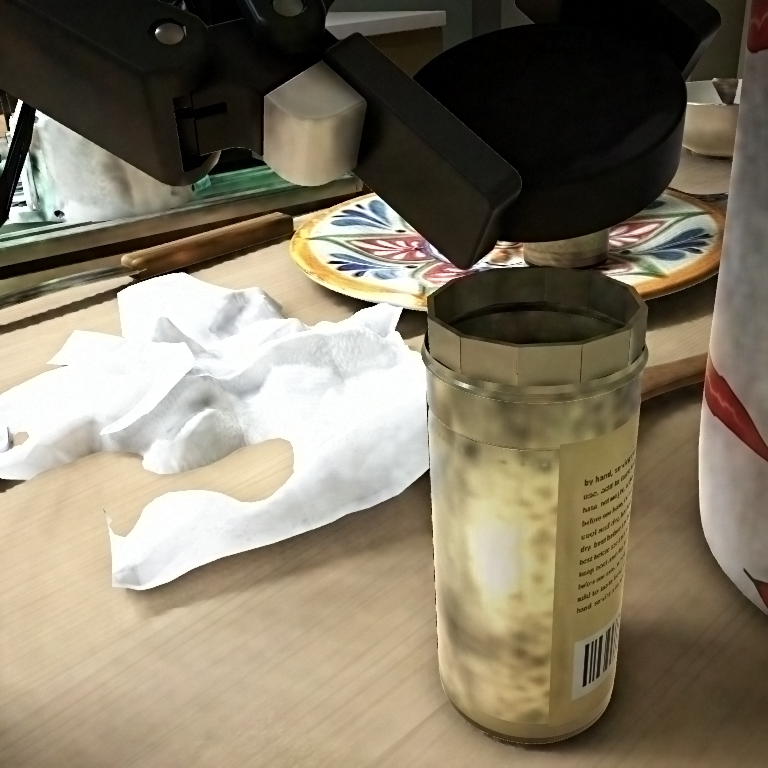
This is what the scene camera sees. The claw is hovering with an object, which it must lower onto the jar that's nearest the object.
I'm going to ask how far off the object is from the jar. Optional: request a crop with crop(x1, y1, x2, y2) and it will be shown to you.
crop(338, 20, 768, 450)
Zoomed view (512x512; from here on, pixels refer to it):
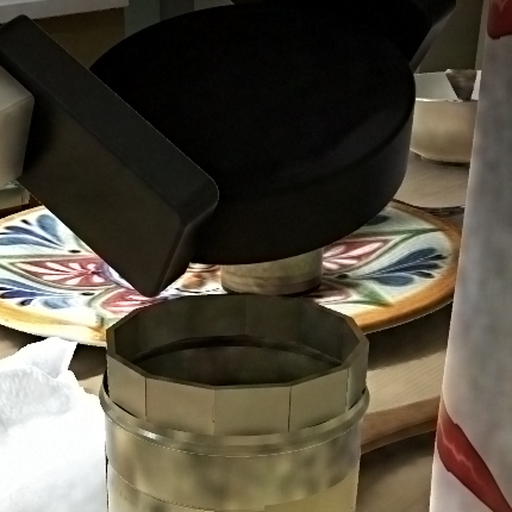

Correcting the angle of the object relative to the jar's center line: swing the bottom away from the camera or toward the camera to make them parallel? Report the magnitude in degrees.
Toward, 24.2 degrees

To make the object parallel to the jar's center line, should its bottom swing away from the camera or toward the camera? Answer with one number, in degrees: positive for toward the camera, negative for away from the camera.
24.2

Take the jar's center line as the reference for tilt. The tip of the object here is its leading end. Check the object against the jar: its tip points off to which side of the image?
Right

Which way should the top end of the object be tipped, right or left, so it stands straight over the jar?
It should be tipped right.

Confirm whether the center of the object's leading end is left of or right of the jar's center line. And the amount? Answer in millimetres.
0 mm

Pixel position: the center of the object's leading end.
(237, 156)

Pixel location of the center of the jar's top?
(232, 335)

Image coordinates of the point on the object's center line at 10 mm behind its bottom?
(236, 99)

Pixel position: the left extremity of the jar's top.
(103, 334)

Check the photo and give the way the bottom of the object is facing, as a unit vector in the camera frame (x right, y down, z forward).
[0.16, 0.62, 0.77]

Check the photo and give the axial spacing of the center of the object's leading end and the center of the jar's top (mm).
30 mm

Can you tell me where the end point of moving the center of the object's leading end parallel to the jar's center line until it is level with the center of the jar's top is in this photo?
(233, 335)
